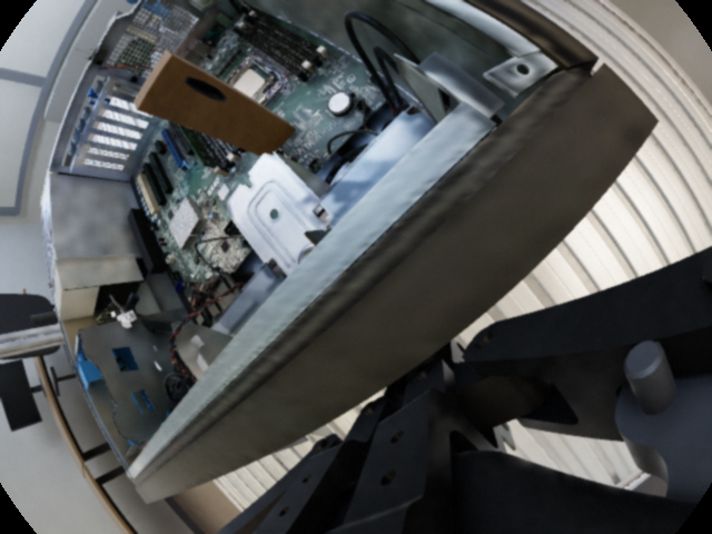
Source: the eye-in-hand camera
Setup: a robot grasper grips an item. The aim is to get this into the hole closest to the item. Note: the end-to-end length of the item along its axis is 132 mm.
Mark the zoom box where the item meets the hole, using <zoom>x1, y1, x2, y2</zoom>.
<zoom>140, 40, 370, 270</zoom>
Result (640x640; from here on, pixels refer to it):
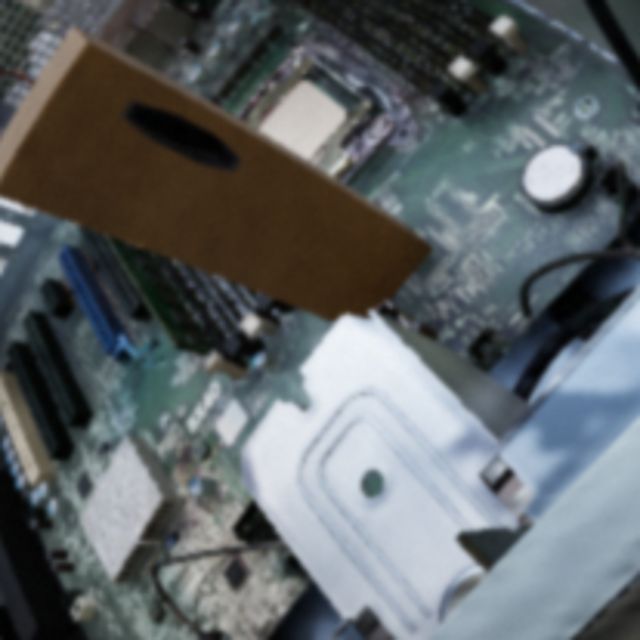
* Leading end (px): [498, 530]
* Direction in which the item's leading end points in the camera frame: [-0.69, -0.72, 0.06]
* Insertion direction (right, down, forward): [-0.64, -0.74, 0.19]
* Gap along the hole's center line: 130.7 mm
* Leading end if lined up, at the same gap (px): [517, 512]
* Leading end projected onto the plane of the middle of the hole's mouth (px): [173, 150]

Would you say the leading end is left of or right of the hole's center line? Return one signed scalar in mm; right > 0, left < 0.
-3.8

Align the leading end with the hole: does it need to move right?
Yes

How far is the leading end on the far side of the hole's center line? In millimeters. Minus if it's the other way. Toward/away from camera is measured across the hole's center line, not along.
0.5

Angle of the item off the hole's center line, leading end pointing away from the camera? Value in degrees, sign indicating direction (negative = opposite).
-7

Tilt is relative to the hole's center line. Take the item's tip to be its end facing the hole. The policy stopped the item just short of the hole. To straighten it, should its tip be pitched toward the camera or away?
Its tip should be pitched away from the camera.
